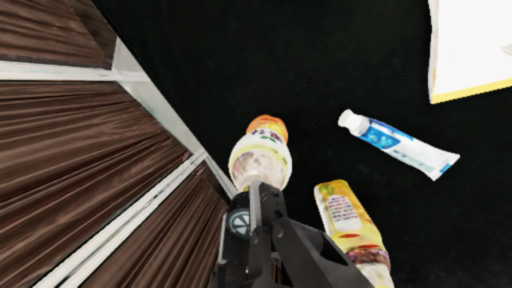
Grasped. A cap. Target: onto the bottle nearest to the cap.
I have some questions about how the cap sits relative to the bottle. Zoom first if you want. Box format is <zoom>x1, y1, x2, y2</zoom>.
<zoom>200, 170, 300, 270</zoom>
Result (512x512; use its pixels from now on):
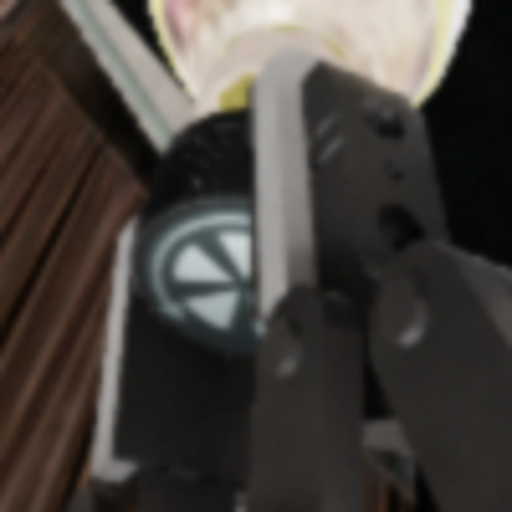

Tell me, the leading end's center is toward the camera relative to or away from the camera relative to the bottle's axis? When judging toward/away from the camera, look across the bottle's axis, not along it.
away

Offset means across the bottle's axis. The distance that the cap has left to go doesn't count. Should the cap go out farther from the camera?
No

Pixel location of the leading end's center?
[264, 192]

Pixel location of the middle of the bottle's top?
[274, 136]

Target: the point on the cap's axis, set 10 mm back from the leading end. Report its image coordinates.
[252, 248]

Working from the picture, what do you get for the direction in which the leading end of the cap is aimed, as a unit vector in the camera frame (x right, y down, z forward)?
[0.14, -0.45, 0.88]

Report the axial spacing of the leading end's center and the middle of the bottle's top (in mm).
11

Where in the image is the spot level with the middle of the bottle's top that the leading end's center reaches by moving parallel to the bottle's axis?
[273, 150]

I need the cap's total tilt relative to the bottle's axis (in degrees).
8.9
